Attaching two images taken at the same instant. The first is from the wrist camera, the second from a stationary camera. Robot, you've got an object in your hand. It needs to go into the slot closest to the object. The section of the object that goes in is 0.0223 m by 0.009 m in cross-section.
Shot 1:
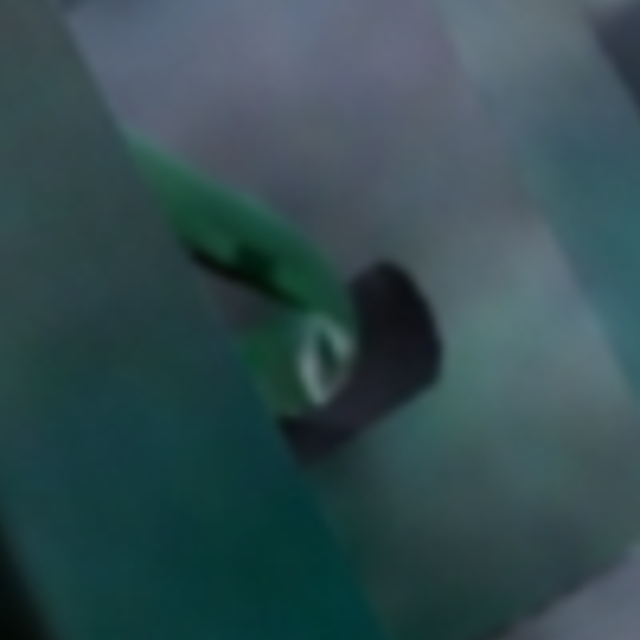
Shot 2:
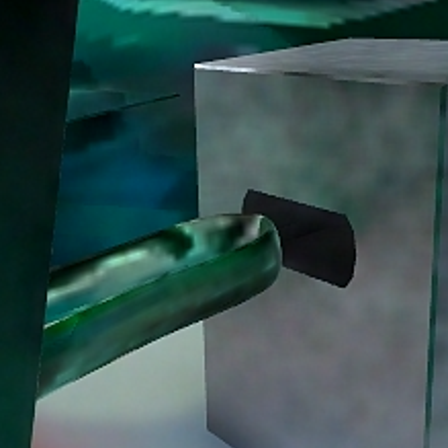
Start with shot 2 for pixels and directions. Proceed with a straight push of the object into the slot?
Not yet. Swing the object's back end 3.7° up in the image and 3.0° towards the camera, pivoting on its leading end. Shift the object 3 mm towards the camera. Then push it straight in.
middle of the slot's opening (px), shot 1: [311, 386]
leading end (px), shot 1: [314, 361]
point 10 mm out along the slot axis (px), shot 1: [242, 367]
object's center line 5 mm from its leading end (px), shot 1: [280, 346]
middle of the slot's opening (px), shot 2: [293, 236]
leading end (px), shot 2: [268, 237]
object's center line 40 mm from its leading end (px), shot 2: [74, 315]
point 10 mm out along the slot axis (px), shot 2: [250, 249]
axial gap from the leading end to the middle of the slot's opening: 3 mm
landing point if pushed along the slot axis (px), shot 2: [281, 233]
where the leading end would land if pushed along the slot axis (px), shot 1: [335, 366]
